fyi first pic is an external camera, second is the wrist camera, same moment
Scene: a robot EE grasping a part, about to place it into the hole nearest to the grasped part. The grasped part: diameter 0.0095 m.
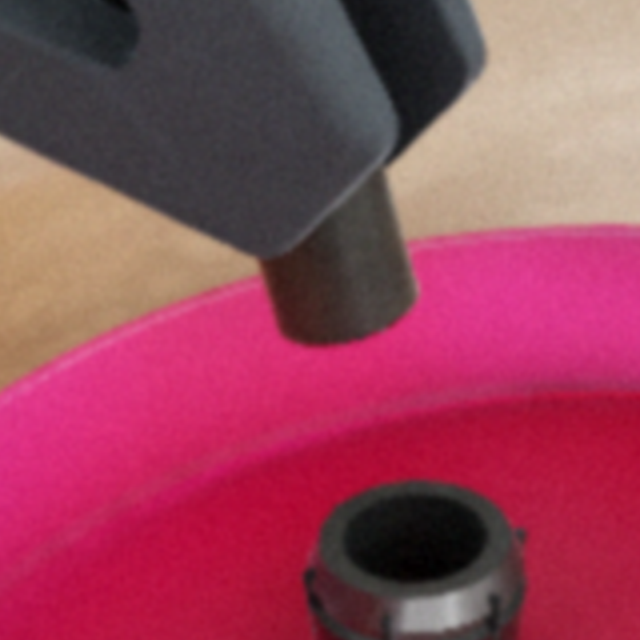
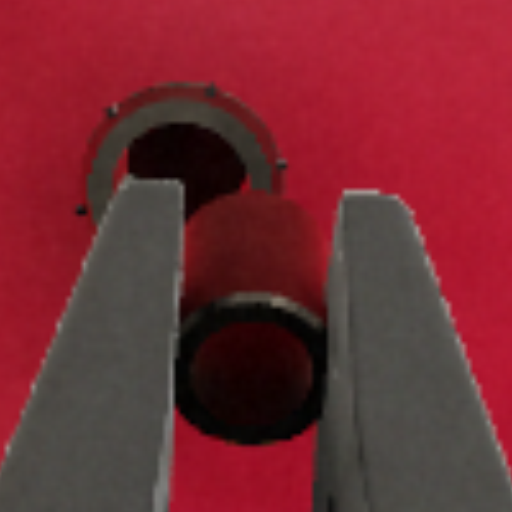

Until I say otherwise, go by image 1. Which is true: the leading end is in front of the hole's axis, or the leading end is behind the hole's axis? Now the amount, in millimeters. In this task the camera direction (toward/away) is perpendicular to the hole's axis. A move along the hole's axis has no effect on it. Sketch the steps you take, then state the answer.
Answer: Leading end at (350, 314), hole at (414, 537)
Gap along the axis ≈ 20.9 mm
Pushed straight in, it lands at (361, 573)
Its miss has a component of 33.0 px toward the viewer
Scale that way ≈ 8.85 px/mm
Offset = 33.0 / 8.85 = 3.7 mm
Answer: in front, 3.7 mm
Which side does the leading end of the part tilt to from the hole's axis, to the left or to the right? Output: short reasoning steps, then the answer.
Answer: Leading end at (350, 314)
10 mm back along its center line: (310, 176)
If it were straight, that would be at (344, 180)
The difference has a component of 34.2 px to the left
At about 15.68 px/mm, that's 34.2 / 15.68 = 2.2 mm
Its tail end leans asin(2.2 / 10) = 13° that way, so its leading end points to the right
Answer: right
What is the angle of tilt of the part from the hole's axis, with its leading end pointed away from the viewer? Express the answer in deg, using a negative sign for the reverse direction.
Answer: -8
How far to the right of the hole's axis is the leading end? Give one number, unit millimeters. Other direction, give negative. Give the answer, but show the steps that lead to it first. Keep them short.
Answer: Leading end at (350, 314), hole at (414, 537)
Gap along the axis ≈ 20.9 mm
Pushed straight in, it lands at (361, 573)
Its miss has a component of 54.8 px to the left
Scale that way ≈ 14.4 px/mm
Offset = 54.8 / 14.4 = 3.8 mm
Answer: -3.8
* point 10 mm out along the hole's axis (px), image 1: (411, 418)
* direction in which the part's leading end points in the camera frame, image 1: [0.24, 0.92, 0.32]
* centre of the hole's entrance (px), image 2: (180, 191)
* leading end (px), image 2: (252, 259)
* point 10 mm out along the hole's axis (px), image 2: (175, 210)
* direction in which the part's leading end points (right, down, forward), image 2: [0.01, -0.26, 0.97]
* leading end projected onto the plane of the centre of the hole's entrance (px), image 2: (249, 210)
